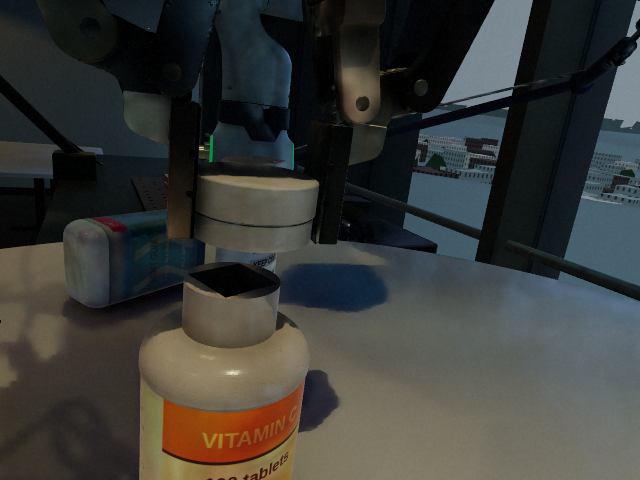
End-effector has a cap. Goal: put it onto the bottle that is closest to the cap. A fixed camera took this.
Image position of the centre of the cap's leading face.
x=251, y=231
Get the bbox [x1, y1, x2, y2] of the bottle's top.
[183, 261, 280, 299]
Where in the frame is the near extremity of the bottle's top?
x=230, y=299
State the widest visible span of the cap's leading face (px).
121 px
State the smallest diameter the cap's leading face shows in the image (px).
37 px
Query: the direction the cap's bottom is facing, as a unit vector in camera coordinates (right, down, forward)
[-0.13, 0.94, 0.30]
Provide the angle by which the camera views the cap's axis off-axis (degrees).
72.4°
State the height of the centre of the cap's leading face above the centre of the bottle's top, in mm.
16.2 mm
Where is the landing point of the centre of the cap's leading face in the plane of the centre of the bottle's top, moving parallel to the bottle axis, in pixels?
x=247, y=278
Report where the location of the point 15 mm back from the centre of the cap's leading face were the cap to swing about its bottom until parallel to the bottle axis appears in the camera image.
x=255, y=185
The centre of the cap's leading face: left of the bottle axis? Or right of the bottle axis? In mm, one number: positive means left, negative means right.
-4.5
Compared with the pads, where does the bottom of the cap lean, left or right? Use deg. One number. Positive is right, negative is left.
+0.4
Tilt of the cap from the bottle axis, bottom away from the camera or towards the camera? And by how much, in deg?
away, 1.1°
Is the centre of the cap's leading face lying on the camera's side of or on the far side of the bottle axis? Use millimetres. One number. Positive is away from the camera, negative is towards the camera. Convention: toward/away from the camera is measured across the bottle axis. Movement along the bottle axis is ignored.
+1.0
